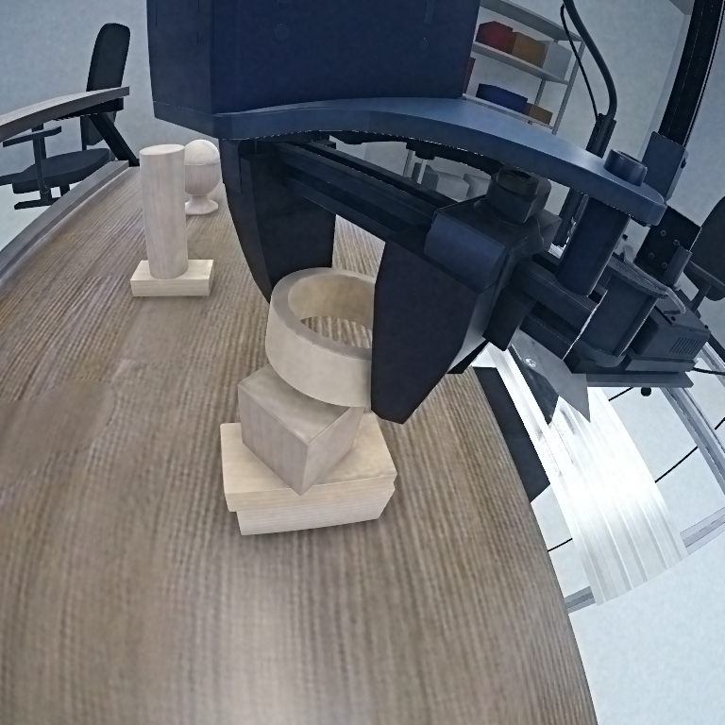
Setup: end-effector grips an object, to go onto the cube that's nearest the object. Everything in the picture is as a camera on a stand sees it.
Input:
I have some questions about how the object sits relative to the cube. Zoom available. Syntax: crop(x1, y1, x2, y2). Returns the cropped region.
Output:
crop(140, 170, 470, 500)
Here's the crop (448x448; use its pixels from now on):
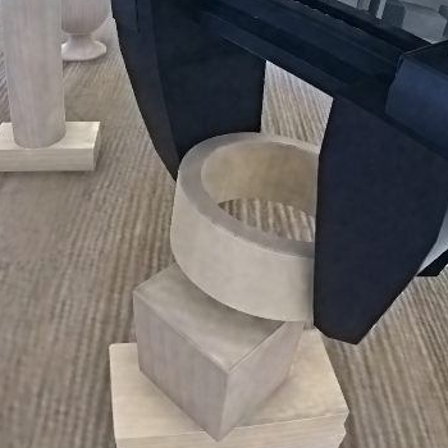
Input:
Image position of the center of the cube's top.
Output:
x=224, y=293
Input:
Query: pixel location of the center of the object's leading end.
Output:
x=270, y=245
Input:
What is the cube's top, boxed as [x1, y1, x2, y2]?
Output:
[128, 230, 318, 374]
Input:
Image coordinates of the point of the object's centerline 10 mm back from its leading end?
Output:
x=281, y=206
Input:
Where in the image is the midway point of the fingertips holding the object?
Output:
x=283, y=227
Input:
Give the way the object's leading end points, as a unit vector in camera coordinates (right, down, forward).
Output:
[-0.26, 0.75, 0.61]
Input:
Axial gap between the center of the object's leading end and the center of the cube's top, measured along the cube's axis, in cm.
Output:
1.22 cm
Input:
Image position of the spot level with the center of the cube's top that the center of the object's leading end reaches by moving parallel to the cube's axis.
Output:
x=262, y=286
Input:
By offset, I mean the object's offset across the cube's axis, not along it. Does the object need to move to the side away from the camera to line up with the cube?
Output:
No
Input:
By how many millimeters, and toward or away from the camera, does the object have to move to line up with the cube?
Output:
3.8 mm toward the camera.
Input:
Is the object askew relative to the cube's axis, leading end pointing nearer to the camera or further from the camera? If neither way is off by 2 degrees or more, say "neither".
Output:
Nearer
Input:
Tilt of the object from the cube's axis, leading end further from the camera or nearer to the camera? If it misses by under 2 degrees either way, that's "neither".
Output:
Nearer
